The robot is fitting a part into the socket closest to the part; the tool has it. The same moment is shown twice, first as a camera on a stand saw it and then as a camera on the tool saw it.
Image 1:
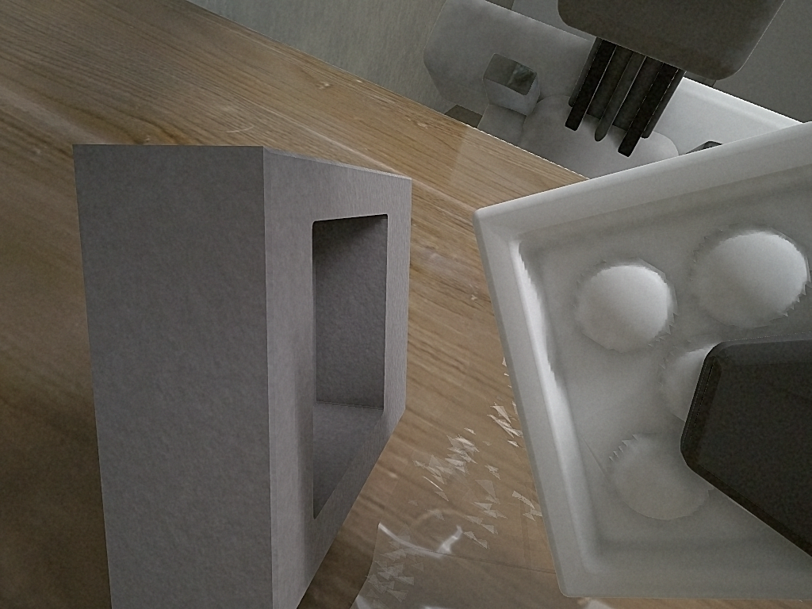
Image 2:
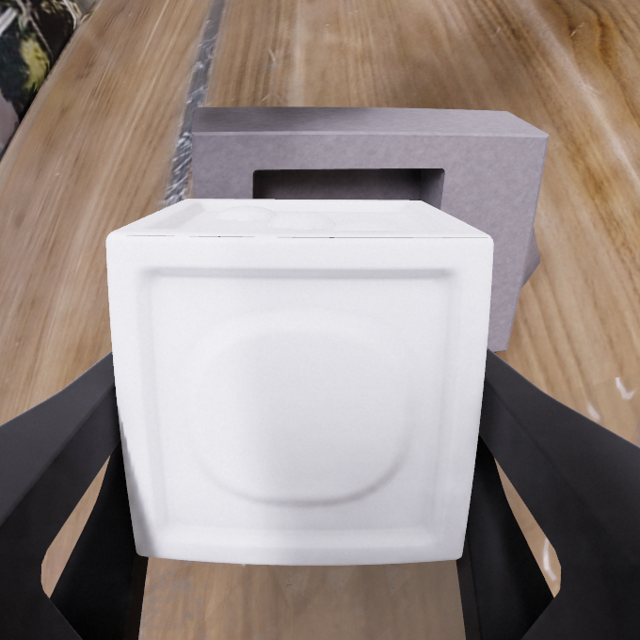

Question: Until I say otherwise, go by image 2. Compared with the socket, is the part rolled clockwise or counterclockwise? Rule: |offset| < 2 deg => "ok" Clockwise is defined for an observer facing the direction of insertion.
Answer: ok

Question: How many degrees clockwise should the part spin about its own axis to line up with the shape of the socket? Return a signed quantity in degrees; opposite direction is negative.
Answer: 0.5

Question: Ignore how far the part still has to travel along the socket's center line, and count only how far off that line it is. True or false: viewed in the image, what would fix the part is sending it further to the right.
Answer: True

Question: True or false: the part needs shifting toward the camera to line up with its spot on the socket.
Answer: False

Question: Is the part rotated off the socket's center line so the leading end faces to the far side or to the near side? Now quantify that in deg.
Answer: Far side, 18.3 deg

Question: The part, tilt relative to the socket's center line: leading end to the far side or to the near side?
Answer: Far side

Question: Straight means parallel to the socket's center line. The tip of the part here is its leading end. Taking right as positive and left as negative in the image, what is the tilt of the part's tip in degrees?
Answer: 2.7°
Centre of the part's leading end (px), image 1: (539, 356)
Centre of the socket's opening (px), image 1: (357, 341)
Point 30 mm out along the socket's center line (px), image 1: (495, 352)
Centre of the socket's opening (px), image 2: (346, 258)
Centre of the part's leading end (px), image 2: (302, 318)
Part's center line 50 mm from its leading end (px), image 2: (298, 413)
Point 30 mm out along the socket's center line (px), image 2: (370, 313)
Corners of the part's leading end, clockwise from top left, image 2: (182, 198), (423, 199), (413, 423), (191, 421)
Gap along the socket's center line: 38.0 mm
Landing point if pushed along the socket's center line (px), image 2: (284, 244)
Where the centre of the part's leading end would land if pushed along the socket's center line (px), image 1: (329, 339)

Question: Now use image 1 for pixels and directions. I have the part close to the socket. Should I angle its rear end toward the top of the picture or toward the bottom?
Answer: Bottom

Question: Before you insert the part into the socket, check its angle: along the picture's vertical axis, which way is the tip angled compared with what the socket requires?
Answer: Down
